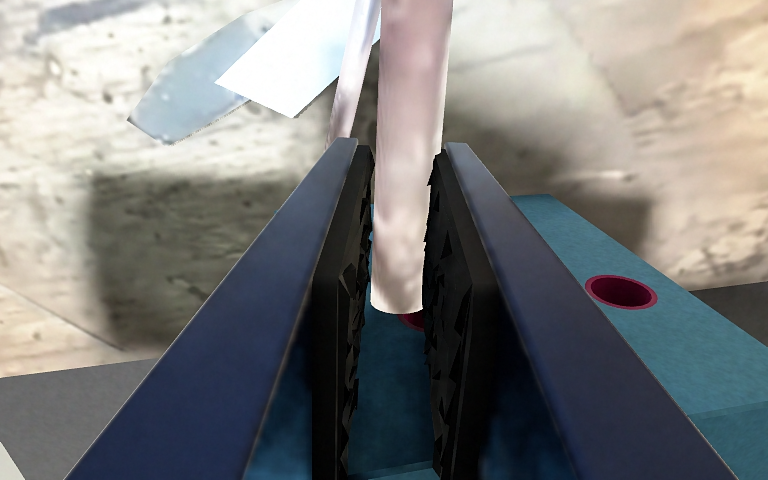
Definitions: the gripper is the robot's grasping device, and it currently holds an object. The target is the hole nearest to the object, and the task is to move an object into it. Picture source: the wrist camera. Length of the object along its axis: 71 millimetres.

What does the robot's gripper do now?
Swing the object's rear end 4 degrees closer to the camera, pivoting on its leading end. Move the object 6.4 mm right and 0.9 mm farther from the camera. Then slide it straight in.
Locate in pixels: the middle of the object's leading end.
(399,301)
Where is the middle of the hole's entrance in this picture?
(434,312)
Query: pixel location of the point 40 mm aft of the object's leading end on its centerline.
(413,64)
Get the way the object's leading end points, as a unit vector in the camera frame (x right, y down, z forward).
[-0.04, 0.93, 0.37]
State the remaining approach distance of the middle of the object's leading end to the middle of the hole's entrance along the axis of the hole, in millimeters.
2.4 mm
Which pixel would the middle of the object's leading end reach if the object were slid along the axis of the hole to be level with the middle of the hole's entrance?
(398,312)
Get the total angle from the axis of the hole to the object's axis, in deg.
4 degrees
